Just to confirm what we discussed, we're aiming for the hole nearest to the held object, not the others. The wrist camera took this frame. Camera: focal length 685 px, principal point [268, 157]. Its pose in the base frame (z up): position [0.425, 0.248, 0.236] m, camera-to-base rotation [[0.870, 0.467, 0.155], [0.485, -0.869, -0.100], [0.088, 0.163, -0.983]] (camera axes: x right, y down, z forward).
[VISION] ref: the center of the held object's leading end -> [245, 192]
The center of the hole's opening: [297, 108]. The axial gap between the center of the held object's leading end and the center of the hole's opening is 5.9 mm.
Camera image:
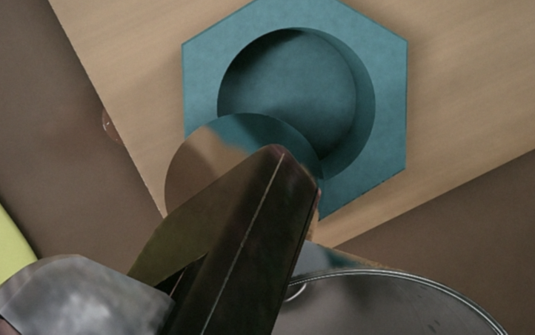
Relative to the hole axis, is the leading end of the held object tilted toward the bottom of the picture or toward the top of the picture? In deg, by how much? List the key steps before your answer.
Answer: Leading end at [245, 192]
50 mm back along its center line: [269, 256]
If it were straight, that would be at [258, 243]
The difference has a component of 13.4 px toward the bottom of the picture
At about 4.69 px/mm, that's 13.4 / 4.69 = 2.9 mm
Its back end leans asin(2.9 / 50) = 3° that way, so its leading end points toward the top of the picture
=> 3° up
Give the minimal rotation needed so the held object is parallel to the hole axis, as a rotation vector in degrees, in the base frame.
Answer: [-2, -4, 0]
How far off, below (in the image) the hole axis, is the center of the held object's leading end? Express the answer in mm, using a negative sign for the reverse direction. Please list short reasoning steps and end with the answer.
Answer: Leading end at [245, 192], hole at [297, 108]
Gap along the axis ≈ 5.9 mm
Pushed straight in, it lands at [244, 187]
Its miss has a component of 78.4 px toward the bottom of the picture
Scale that way ≈ 3.49 px/mm
Offset = 78.4 / 3.49 = 22.5 mm
=> 22.5
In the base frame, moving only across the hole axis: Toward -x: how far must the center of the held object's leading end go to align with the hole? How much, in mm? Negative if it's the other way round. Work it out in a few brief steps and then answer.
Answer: Move to the right ≈ 15.0 mm, along [0.87, 0.49, 0.00]
Move toward the bottom of the picture ≈ -22.5 mm, along [0.49, -0.87, 0.00]
x: 15.0 × 0.87 + -22.5 × 0.49 = 2.0 mm
=> -2.0
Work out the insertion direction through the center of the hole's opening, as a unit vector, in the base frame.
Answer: [0.00, 0.00, -1.00]
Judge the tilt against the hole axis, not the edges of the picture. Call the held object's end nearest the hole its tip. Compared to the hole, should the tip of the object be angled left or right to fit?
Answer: Right.
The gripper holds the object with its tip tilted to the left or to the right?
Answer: The tip is tilted to the left.
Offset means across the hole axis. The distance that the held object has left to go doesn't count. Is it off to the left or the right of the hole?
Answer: left
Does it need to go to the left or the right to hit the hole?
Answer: right
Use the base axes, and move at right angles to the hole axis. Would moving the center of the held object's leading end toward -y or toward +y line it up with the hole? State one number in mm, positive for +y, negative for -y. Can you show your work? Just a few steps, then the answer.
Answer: Move to the right ≈ 15.0 mm, along [0.87, 0.49, 0.00]
Move toward the bottom of the picture ≈ -22.5 mm, along [0.49, -0.87, 0.00]
y: 15.0 × 0.49 + -22.5 × -0.87 = 26.9 mm
=> 26.9
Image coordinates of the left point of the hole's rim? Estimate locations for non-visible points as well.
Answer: [216, 109]
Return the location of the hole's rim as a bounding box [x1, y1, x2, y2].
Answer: [216, 27, 375, 186]
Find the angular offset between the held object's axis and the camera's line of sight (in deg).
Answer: 17
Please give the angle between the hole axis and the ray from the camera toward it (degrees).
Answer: 9
